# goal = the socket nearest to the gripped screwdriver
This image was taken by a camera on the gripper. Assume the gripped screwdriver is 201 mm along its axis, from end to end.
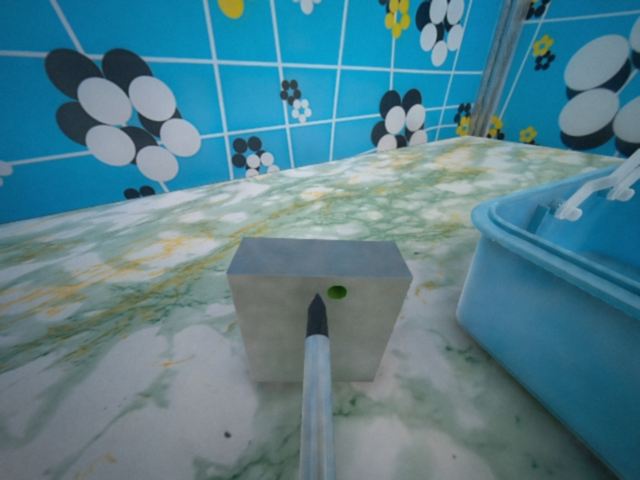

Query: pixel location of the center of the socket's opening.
[337, 292]
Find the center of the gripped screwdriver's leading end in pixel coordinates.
[317, 294]
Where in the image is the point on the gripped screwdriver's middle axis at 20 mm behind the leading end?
[317, 361]
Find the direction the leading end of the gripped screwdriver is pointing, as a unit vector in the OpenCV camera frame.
[-0.01, -0.58, 0.82]
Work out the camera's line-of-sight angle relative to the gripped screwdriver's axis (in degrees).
49°
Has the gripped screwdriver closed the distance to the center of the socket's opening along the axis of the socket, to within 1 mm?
No
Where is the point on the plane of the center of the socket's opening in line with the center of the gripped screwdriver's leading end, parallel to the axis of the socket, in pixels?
[317, 279]
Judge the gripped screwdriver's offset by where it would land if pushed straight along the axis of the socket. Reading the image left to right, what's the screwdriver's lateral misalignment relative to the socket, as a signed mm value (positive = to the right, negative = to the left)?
-6 mm
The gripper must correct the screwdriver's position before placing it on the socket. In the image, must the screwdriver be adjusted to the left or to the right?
To the right
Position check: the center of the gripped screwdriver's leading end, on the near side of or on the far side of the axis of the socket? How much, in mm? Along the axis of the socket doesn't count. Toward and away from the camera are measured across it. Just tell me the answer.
Near side, 6 mm
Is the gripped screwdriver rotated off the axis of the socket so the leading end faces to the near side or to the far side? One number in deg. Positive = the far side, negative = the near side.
-1
